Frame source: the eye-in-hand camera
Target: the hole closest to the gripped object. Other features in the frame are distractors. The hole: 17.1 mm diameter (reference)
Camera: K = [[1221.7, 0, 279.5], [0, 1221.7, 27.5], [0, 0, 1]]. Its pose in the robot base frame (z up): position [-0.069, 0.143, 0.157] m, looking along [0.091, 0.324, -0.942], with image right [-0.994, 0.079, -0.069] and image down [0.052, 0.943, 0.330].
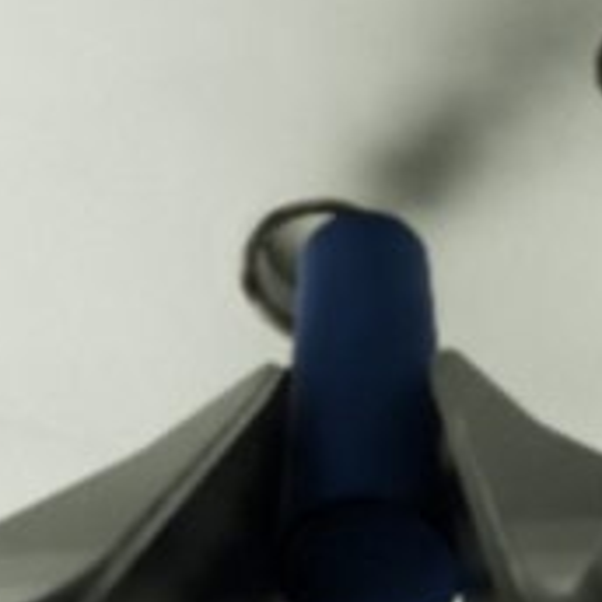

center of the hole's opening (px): (322, 272)
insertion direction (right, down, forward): [0.07, -0.33, 0.94]
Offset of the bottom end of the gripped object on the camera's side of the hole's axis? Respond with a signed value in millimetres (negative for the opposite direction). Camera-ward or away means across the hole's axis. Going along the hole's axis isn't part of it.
+8.0
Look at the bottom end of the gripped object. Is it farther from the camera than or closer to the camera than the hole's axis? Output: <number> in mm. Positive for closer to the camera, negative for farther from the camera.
+8.0
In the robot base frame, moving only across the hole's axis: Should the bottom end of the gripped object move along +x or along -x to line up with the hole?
+x
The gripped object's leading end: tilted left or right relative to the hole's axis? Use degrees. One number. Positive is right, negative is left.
-1
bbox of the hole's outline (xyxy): [257, 213, 388, 328]
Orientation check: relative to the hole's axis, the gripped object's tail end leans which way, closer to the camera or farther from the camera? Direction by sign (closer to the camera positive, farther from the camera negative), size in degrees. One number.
0
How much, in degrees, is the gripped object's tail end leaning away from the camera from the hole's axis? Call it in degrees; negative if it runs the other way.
0
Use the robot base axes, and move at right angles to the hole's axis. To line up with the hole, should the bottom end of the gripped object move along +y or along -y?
+y
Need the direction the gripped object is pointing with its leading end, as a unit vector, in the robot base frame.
[0.01, -0.01, -1.00]
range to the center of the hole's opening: 16.4 cm
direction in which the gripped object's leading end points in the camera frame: [0.06, -0.34, 0.94]
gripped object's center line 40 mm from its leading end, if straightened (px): (362, 495)
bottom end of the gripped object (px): (364, 266)
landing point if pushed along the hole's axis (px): (364, 220)
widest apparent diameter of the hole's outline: 131 px
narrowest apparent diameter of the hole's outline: 114 px
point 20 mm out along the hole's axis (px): (316, 361)
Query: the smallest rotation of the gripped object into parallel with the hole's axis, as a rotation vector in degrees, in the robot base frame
[1, 1, 0]
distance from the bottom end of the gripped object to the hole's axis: 9.5 mm
